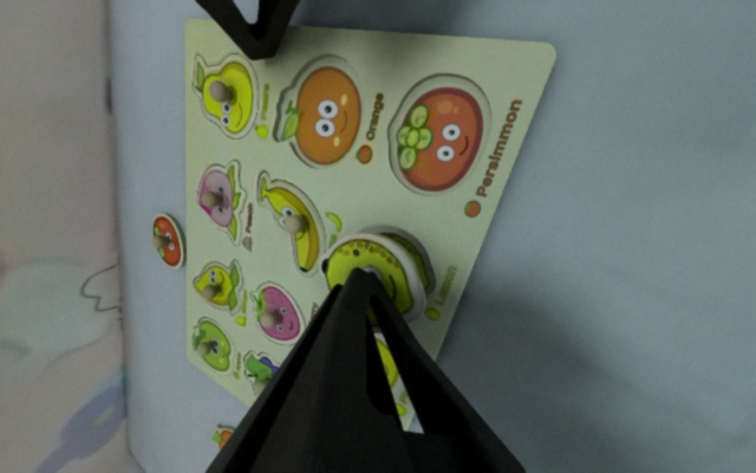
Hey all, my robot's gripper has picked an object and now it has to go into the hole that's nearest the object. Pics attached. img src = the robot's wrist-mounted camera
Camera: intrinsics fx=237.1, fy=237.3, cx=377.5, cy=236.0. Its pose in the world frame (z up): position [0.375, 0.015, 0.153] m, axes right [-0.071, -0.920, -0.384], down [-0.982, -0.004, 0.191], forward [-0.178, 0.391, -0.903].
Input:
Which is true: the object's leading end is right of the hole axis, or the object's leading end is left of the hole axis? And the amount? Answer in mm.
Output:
Left, 0.2 mm
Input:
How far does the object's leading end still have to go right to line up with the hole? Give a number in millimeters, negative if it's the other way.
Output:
0.2
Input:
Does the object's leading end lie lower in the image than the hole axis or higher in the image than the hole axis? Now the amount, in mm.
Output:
0.0 mm
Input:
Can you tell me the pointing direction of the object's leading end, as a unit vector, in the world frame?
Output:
[-0.05, -0.04, -1.00]
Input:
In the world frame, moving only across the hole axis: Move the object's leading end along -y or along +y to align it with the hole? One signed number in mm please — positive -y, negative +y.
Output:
0.2
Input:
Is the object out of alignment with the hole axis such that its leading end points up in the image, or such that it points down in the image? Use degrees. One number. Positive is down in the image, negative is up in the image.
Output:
3
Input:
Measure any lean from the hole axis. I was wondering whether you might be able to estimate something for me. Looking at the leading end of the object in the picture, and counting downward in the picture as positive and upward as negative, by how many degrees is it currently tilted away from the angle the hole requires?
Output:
+3°
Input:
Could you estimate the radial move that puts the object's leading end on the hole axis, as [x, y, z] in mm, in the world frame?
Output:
[0.0, -0.2, 0.0]
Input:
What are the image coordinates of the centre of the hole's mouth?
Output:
(386, 268)
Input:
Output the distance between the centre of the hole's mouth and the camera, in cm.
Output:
13.9 cm
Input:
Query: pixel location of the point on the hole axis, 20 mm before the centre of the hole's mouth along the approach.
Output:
(371, 280)
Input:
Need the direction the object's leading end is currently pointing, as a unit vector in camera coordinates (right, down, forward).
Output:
[0.42, -0.14, 0.90]
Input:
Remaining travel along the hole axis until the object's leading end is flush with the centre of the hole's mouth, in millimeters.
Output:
21.6 mm
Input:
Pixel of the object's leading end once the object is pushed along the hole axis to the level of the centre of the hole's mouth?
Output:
(385, 268)
